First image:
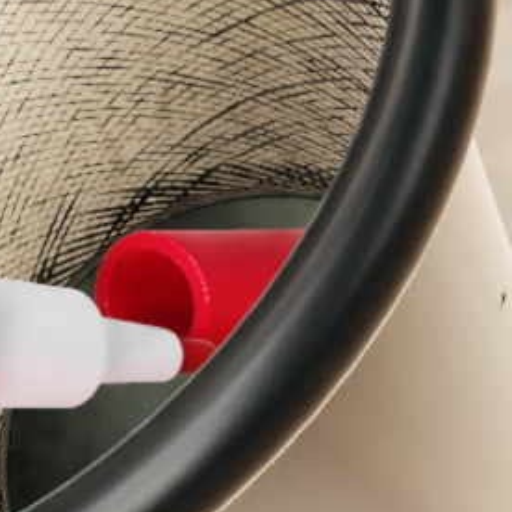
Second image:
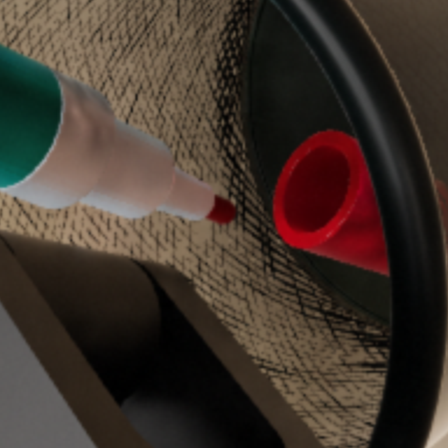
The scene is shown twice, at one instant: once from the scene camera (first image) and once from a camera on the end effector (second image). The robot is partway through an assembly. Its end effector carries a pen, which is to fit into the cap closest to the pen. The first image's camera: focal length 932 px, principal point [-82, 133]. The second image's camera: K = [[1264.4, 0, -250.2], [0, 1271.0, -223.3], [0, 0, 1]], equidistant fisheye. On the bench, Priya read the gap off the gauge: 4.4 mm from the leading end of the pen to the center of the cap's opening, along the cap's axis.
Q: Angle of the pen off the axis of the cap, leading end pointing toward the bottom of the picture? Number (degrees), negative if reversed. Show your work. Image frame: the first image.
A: Leading end at [211, 358]
20 mm back along its center line: [66, 347]
If it were straight, that would be at [83, 384]
The difference has a component of 39.7 px toward the top of the picture
At about 11.17 px/mm, that's 39.7 / 11.17 = 3.6 mm
Its back end leans asin(3.6 / 20) = 10° that way, so its leading end points toward the bottom of the picture
So: +10
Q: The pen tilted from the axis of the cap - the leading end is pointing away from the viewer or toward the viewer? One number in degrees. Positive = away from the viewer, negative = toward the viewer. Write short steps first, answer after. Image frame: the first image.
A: If it were straight, the pen would be seen about 36° from end-on
It's seen about 41° from end-on
Its back end leans 41 - 36 = 5° away from the viewer, so its leading end points toward the viewer
So: -5
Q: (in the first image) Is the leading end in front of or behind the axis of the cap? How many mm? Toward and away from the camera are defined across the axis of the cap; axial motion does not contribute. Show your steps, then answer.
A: The first image: leading end at [211, 358], cap at [148, 302]
The second image: leading end at [230, 214], cap at [315, 188]
Let g be the gap along the axis, d the offset away from the first image's camera, and s the offset downward in the first image
s ≈ 7.1 mm
In the first image it looks -5.4 mm out along the axis: 0.62 g + 0.78 d - 0.04 s = -5.4
In the second image it looks 9.7 mm out along the axis: 0.74 g - 0.18 d + 0.65 s = 9.7
Solving: g = 4.4 mm, d = -10.1 mm
So: in front, 10.1 mm
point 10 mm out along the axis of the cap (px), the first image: [91, 309]
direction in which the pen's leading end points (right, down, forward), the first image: [0.84, 0.17, 0.51]
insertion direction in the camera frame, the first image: [0.79, 0.03, 0.62]
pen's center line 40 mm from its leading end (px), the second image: [36, 134]
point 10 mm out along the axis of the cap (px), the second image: [264, 167]
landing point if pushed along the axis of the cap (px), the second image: [252, 222]
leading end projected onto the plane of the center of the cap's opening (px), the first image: [236, 353]
